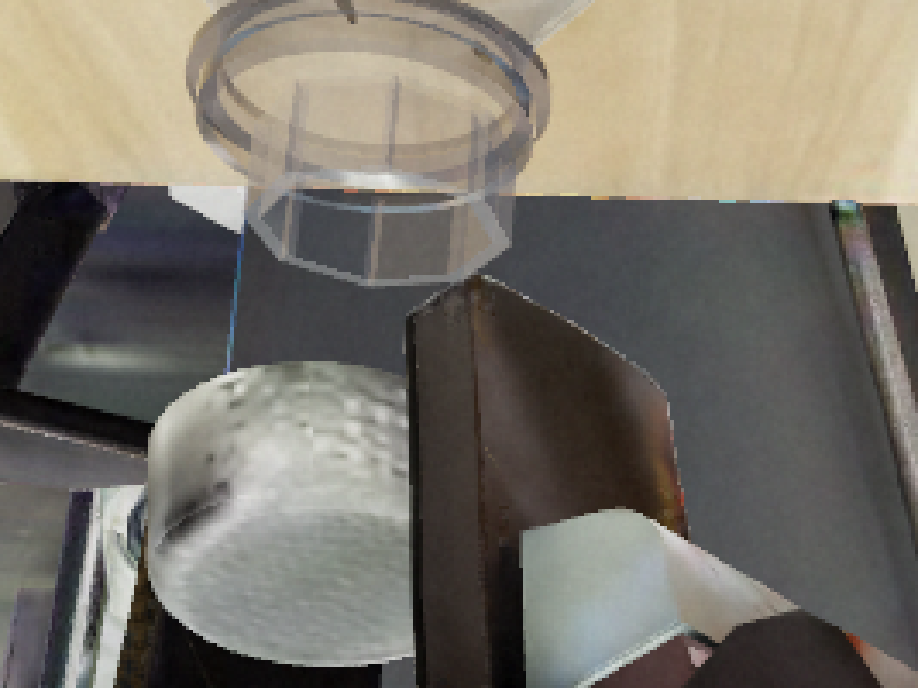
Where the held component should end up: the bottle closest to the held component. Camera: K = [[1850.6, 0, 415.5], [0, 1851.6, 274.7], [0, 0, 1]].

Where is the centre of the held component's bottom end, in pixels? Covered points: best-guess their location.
[318, 461]

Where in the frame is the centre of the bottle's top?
[377, 229]

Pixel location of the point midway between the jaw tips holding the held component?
[395, 442]

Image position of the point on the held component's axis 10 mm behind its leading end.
[316, 573]

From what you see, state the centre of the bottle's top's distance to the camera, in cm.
14.7 cm

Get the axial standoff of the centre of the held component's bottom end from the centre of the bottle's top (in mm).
18

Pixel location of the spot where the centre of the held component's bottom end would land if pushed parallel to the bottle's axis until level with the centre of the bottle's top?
[342, 256]

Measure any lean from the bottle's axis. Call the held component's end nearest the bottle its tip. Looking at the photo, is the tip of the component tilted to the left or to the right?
To the left.

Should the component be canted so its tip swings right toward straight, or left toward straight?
Right

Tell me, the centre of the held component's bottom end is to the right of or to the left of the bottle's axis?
Left

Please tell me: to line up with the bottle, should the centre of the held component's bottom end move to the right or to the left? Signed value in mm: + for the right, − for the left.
3

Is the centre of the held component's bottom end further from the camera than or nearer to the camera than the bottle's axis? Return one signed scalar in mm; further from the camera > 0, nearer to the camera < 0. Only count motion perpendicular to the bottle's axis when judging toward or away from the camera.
6

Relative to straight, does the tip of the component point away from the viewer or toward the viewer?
away
